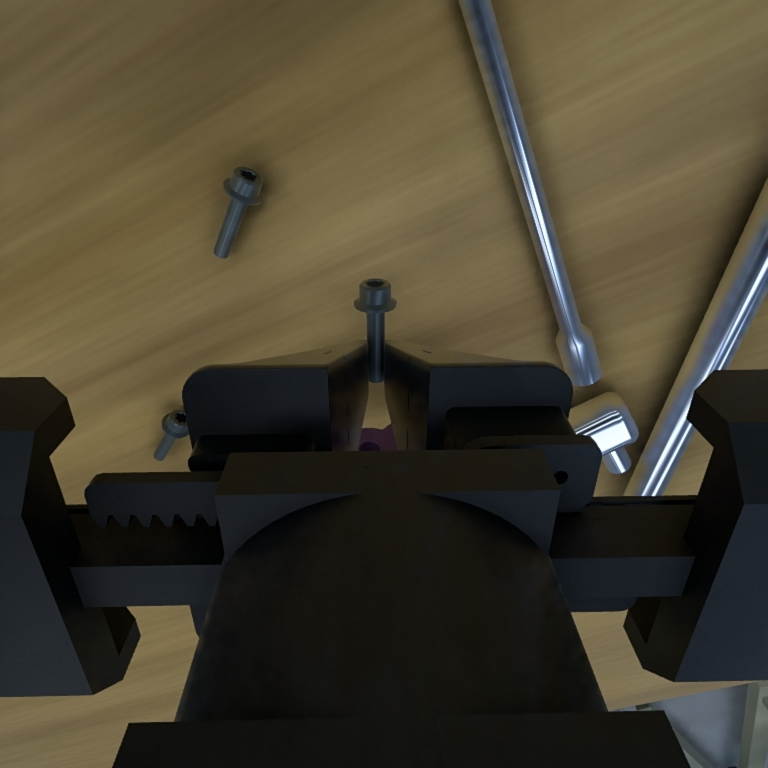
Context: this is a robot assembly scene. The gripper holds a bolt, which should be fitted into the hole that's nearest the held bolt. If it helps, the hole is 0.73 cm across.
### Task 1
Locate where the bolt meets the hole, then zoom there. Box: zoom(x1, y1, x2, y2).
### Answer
zoom(290, 270, 490, 470)
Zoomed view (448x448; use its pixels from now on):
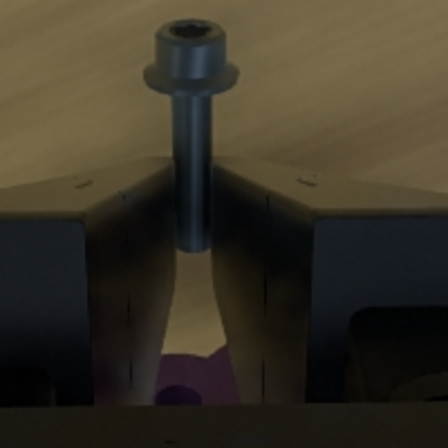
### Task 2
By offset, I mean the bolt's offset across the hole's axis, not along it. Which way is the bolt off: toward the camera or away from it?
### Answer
Away from the camera, 7.0 mm.
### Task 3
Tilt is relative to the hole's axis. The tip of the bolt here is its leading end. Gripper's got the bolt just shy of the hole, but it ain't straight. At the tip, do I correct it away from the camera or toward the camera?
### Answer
Away
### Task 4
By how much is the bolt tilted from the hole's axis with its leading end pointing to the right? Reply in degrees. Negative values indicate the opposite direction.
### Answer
2
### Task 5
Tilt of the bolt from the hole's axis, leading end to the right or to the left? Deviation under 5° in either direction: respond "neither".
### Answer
neither
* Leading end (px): (193, 244)
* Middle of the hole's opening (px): (178, 401)
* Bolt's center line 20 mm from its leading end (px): (191, 119)
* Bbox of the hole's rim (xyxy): [154, 385, 202, 418]
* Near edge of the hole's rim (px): (177, 418)
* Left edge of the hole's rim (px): (154, 400)
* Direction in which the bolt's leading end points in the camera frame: [0.01, 0.86, 0.51]
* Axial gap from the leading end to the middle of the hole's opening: 25.1 mm
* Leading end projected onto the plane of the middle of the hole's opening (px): (189, 371)
